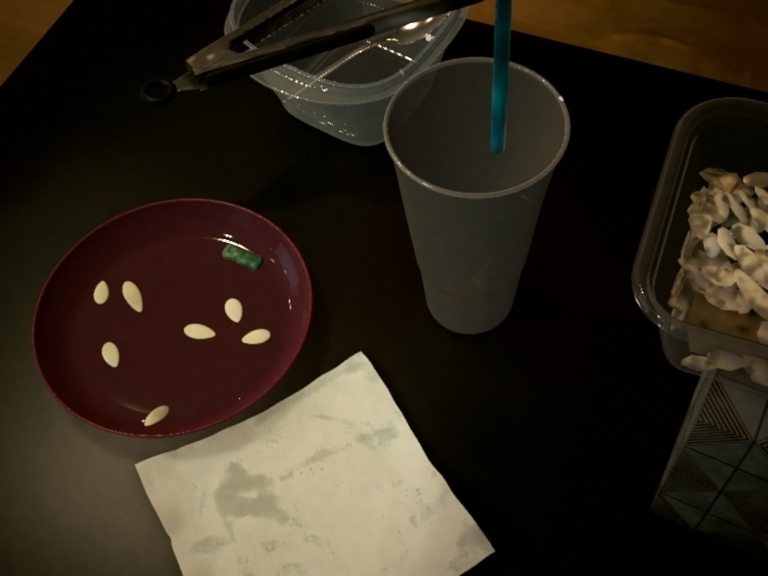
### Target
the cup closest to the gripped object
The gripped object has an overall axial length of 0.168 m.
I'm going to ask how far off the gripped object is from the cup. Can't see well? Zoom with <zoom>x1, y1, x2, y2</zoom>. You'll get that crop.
<zoom>250, 0, 680, 430</zoom>
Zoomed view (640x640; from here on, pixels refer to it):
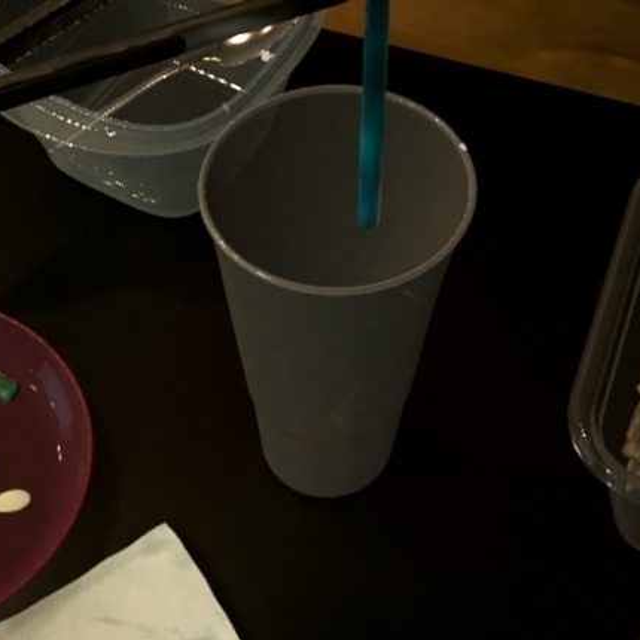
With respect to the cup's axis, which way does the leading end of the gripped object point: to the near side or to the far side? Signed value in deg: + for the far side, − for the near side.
0
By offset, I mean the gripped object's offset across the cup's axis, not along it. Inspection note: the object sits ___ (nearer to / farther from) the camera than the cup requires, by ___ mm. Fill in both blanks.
Nearer to, 18 mm
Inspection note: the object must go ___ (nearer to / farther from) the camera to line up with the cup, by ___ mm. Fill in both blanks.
Farther from, 18 mm
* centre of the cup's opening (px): [336, 183]
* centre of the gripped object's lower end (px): [368, 223]
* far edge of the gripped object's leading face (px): [368, 215]
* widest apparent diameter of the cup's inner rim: 265 px
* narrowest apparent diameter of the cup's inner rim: 197 px
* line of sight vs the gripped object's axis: 41°
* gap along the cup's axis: 0 mm
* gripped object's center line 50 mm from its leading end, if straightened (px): [374, 119]
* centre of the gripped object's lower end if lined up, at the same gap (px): [336, 182]
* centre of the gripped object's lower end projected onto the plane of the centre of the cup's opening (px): [368, 223]
